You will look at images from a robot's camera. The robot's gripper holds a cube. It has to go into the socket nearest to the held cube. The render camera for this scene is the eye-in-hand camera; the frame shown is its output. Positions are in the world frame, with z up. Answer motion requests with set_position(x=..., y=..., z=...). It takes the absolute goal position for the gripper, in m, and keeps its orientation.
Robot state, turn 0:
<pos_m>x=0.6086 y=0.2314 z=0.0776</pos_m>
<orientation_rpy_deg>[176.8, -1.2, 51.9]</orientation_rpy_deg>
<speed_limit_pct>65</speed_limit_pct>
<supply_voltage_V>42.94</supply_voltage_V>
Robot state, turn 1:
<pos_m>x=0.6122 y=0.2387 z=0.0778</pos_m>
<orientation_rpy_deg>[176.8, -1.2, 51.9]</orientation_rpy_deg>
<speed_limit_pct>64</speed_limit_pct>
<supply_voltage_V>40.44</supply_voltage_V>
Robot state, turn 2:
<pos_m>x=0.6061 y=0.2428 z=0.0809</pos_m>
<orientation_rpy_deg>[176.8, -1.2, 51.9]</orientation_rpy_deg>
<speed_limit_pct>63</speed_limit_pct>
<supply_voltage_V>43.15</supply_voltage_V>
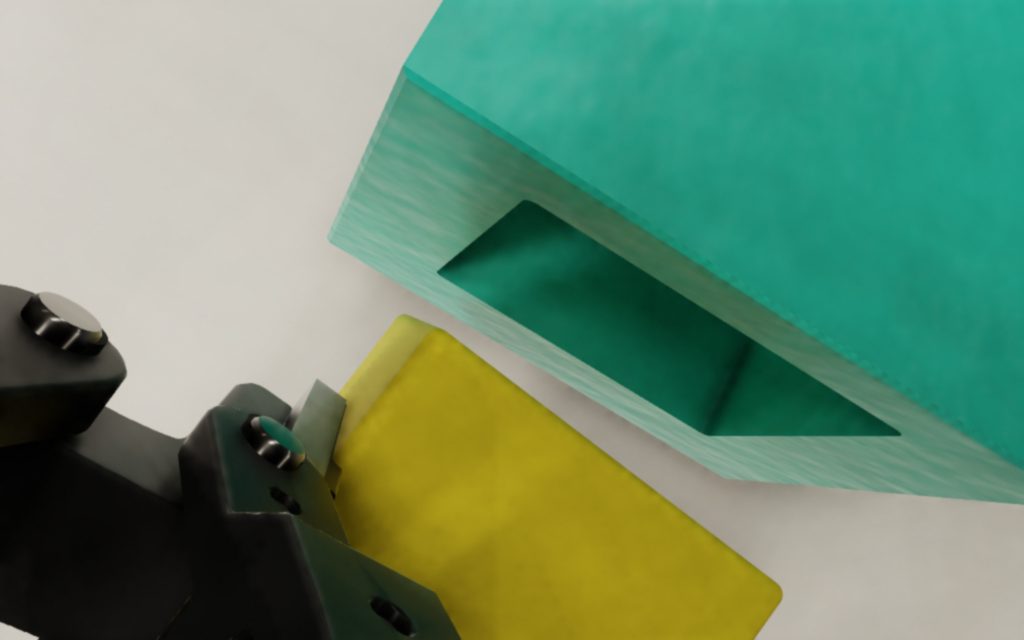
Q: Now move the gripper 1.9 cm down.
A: set_position(x=0.6061, y=0.2428, z=0.0619)

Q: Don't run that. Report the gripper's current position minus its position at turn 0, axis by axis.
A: x=-0.0025 y=0.0114 z=0.0033
